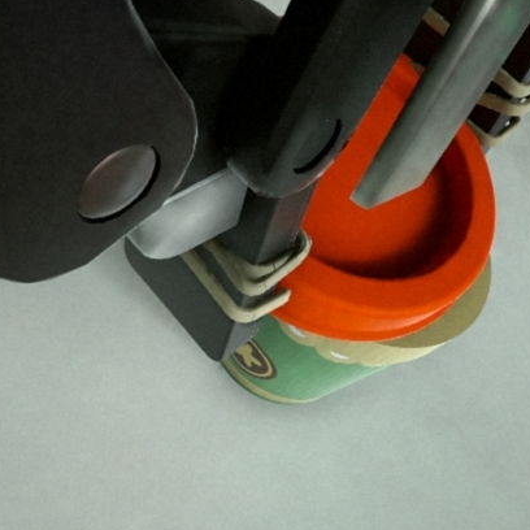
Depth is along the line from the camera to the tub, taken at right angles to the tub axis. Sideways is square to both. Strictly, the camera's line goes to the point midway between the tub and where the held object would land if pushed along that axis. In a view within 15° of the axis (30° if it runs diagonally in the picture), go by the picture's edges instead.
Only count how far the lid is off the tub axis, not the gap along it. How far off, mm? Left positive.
11.2 mm
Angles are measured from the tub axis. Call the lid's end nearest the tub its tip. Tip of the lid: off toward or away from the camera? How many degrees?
Away, 1.9°
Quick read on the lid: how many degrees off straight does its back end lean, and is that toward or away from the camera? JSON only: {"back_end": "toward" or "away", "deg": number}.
{"back_end": "toward", "deg": 1.9}
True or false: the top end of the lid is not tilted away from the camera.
True
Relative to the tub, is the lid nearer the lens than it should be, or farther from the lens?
Nearer
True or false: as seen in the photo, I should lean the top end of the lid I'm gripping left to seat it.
True
